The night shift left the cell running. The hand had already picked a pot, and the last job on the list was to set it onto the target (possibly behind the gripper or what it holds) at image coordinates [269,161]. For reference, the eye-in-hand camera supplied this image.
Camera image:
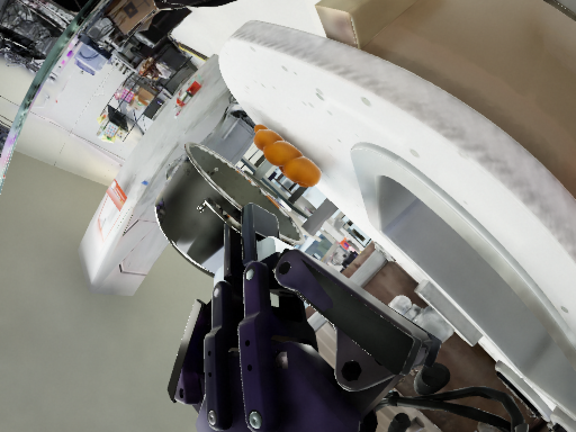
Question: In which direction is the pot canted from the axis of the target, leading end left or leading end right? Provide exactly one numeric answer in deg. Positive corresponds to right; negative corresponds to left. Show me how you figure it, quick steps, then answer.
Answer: Leading end at (248, 189)
50 mm back along its center line: (213, 231)
If it were straight, that would be at (212, 231)
The difference has a component of 0.7 px right
At about 1.11 px/mm, that's 0.7 / 1.11 = 0.6 mm
Its back end leans asin(0.6 / 50) = 1° that way, so its leading end points left
So: -1

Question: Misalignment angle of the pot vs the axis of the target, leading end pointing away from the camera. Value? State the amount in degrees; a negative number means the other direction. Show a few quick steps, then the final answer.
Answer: If it were straight, the pot would be seen about 97° from end-on
It's seen about 100° from end-on
Its back end leans 100 - 97 = 3° away from the camera, so its leading end points towards the camera
So: -3

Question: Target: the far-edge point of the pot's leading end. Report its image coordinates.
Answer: (254, 181)

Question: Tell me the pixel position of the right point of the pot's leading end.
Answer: (305, 237)

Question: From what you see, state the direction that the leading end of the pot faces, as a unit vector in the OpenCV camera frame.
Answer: [0.66, -0.73, -0.15]

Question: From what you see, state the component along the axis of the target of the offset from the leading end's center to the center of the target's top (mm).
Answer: 29.8 mm

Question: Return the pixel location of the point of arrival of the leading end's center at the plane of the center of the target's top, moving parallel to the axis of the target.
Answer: (271, 162)
